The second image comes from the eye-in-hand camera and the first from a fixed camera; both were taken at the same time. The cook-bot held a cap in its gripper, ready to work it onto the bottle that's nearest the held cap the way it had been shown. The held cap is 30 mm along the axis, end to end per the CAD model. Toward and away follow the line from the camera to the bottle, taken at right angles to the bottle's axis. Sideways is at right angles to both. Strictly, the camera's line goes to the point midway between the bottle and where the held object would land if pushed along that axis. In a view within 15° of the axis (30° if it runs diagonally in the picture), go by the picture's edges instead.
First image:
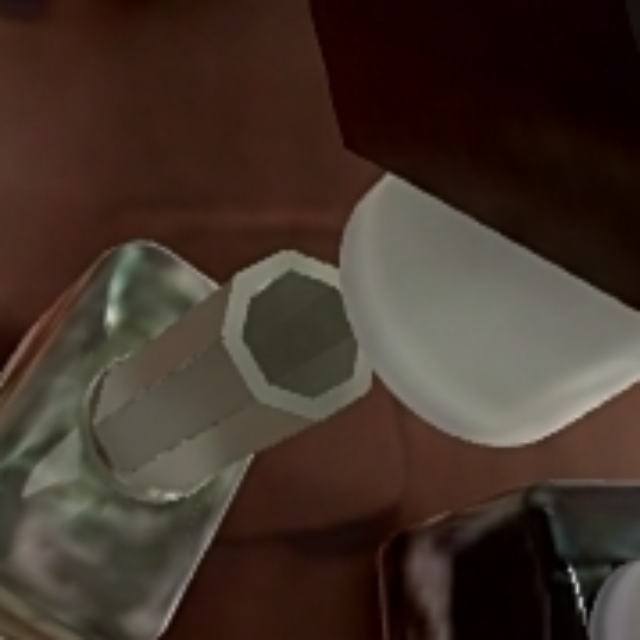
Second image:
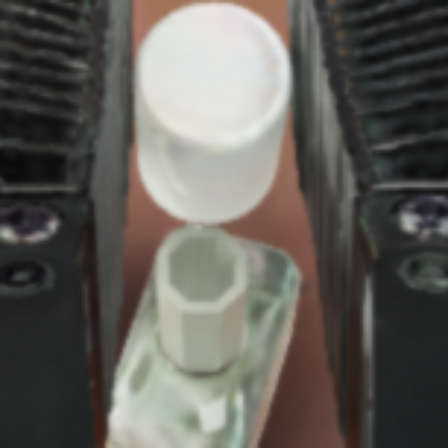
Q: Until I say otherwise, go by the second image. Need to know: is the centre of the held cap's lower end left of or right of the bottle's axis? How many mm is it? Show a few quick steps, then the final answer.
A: Leading end at (207, 156), bottle at (201, 269)
Gap along the axis ≈ 23.4 mm
Pushed straight on, it lands at (207, 227)
Its miss has a component of 4.8 px right
Scale that way ≈ 7.84 px/mm
Offset = 4.8 / 7.84 = 0.6 mm
=> 0.6 mm right
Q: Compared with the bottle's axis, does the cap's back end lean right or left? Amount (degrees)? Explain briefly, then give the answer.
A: Leading end at (207, 156)
30 mm back along its center line: (213, 73)
If it were straight, that would be at (208, 38)
The difference has a component of 4.5 px right
At about 10.06 px/mm, that's 4.5 / 10.06 = 0.4 mm
Its back end leans asin(0.4 / 30) = 1° that way, so its leading end points left
=> 1° right
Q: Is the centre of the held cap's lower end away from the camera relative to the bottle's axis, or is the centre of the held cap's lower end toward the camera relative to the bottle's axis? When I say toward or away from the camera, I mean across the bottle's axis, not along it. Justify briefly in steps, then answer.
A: The second image: leading end at (207, 156), bottle at (201, 269)
The first image: leading end at (473, 303), bottle at (302, 334)
Let g be the gap along the axis, d the offset away from the second image's camera, and s the offset to the right in the second image
s ≈ 0.6 mm
In the second image it looks 13.0 mm out along the axis: 0.33 g + 0.94 d = 13.0
In the first image it looks 8.6 mm out along the axis: 0.53 g - 0.61 d - 0.58 s = 8.6
Solving: g = 23.4 mm, d = 5.6 mm
=> away
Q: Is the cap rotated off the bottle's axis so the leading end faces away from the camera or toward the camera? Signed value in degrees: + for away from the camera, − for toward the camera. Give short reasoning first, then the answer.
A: Leading end at (207, 156)
30 mm back along its center line: (213, 73)
If it were straight, that would be at (208, 38)
The difference has a component of 33.7 px toward the camera
At about 9.0 px/mm, that's 33.7 / 9.0 = 3.7 mm
Its back end leans asin(3.7 / 30) = 7° that way, so its leading end points away from the camera
=> 7
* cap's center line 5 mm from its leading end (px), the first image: (526, 262)
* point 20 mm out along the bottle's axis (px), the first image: (460, 235)
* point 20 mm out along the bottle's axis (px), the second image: (202, 211)
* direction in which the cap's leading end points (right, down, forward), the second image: [0.04, 0.30, 0.95]
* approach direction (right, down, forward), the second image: [0.05, 0.42, 0.91]
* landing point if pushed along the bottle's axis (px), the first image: (281, 407)
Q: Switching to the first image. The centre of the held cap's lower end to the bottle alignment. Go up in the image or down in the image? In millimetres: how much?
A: 3.6 mm up
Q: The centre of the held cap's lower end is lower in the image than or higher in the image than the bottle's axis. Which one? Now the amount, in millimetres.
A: 3.6 mm lower
